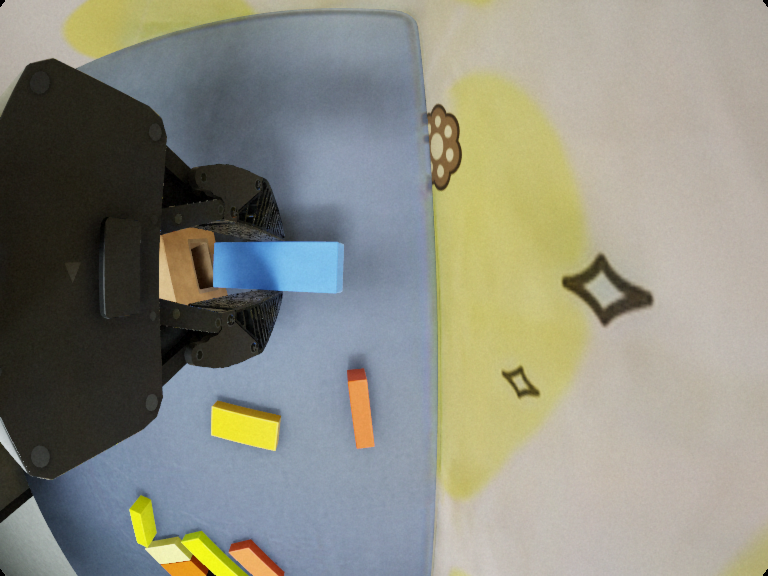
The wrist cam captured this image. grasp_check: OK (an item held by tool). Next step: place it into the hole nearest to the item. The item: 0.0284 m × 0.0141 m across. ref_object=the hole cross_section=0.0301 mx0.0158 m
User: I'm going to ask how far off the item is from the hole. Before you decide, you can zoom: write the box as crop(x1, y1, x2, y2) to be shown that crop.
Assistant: crop(100, 90, 350, 340)
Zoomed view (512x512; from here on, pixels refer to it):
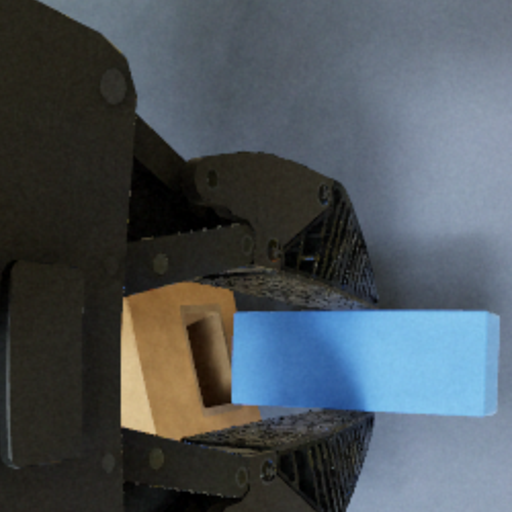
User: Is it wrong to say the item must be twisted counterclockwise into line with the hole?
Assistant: No
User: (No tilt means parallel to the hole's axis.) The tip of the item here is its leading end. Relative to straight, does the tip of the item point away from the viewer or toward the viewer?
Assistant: toward
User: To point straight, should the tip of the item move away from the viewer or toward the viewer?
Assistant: away
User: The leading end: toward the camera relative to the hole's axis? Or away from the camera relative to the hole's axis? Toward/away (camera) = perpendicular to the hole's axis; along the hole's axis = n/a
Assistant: Away
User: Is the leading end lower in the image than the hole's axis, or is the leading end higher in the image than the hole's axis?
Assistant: Lower
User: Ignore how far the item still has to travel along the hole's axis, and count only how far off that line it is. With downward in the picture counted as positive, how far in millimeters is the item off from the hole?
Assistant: +3.8 mm
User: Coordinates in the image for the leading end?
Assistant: [244, 358]
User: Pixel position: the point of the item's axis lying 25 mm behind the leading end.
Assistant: [309, 359]
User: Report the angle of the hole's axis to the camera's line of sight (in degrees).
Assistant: 44
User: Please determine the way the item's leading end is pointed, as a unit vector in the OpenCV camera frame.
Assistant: [-0.99, -0.04, 0.13]
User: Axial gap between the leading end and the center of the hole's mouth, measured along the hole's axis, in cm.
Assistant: 0.63 cm
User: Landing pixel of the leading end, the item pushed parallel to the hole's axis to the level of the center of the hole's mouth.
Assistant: [231, 363]
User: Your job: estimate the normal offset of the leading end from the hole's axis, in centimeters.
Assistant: 0.91
